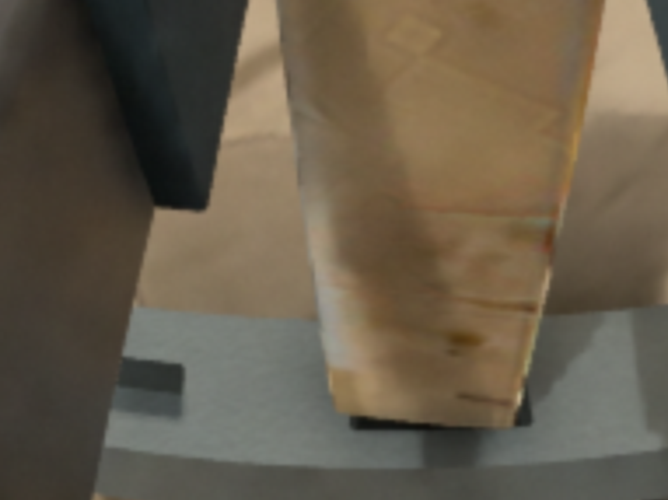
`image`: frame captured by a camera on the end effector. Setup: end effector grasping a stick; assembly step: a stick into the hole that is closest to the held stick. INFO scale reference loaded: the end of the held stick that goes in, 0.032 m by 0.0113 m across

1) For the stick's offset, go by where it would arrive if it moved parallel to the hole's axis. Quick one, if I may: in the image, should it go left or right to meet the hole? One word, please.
right

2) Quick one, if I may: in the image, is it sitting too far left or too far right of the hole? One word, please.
left

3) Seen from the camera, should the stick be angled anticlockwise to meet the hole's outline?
Yes

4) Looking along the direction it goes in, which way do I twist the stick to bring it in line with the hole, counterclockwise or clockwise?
Twist it 8° counterclockwise.

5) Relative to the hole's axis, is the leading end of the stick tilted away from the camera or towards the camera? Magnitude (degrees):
towards, 1 degree
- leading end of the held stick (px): (426, 397)
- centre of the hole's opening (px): (440, 401)
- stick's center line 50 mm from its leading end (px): (429, 275)
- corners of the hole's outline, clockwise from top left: (350, 373), (527, 370), (533, 425), (348, 430)
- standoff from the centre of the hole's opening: 1.4 mm
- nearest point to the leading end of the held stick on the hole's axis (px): (440, 399)
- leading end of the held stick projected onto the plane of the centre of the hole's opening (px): (426, 400)
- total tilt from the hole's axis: 1 degree
